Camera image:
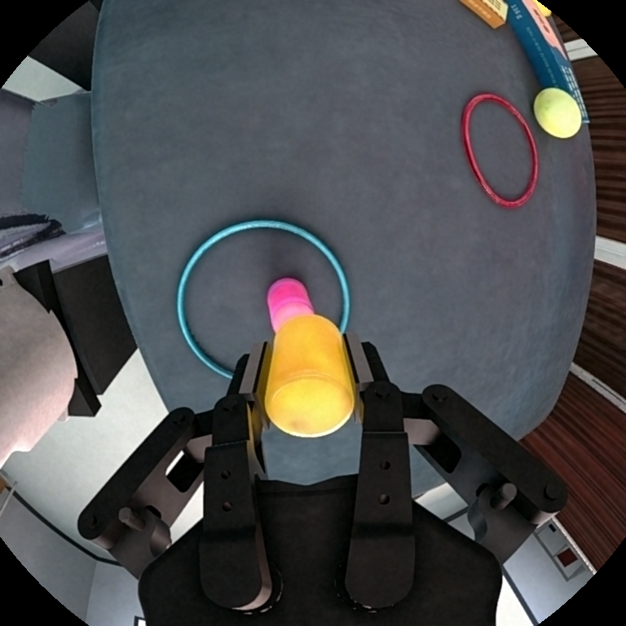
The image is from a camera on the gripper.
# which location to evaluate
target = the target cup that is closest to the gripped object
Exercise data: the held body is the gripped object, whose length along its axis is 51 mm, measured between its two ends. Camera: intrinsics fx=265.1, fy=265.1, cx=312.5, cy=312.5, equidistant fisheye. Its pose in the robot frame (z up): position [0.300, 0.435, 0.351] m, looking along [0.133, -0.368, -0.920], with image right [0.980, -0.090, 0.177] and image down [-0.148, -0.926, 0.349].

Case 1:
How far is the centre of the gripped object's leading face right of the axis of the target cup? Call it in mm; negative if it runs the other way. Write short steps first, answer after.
Leading end at (308, 346), target cup at (294, 323)
Gap along the axis ≈ 28.4 mm
Pushed straight on, it lands at (301, 325)
Its miss has a component of 5.3 px right
Scale that way ≈ 1.57 px/mm
Offset = 5.3 / 1.57 = 3.4 mm
Answer: 3.4

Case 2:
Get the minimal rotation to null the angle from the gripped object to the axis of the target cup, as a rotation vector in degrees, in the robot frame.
[1, 9, 0]

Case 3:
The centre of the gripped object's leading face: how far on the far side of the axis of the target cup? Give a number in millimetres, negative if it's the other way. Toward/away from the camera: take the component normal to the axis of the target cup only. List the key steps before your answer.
Leading end at (308, 346), target cup at (294, 323)
Gap along the axis ≈ 28.4 mm
Pushed straight on, it lands at (301, 325)
Its miss has a component of 4.3 px away from the camera
Scale that way ≈ 1.44 px/mm
Offset = 4.3 / 1.44 = 3.0 mm
Answer: 3.0

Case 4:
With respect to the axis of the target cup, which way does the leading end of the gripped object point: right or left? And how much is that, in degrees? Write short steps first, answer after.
Leading end at (308, 346)
50 mm back along its center line: (309, 407)
If it were straight, that would be at (329, 405)
The difference has a component of 19.5 px left
At about 2.63 px/mm, that's 19.5 / 2.63 = 7.4 mm
Its tail end leans asin(7.4 / 50) = 9° that way, so its leading end points right
Answer: 9° right

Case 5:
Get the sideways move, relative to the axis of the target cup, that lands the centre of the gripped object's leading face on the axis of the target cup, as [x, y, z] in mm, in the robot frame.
[-3.8, 2.4, 0.0]

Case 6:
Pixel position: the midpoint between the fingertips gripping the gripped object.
(307, 360)

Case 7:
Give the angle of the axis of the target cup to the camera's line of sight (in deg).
24

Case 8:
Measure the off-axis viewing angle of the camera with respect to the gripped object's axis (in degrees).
28

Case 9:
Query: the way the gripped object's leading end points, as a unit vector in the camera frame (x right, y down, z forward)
[-0.02, -0.36, 0.93]

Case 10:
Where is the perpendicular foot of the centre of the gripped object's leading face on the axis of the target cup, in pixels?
(300, 343)
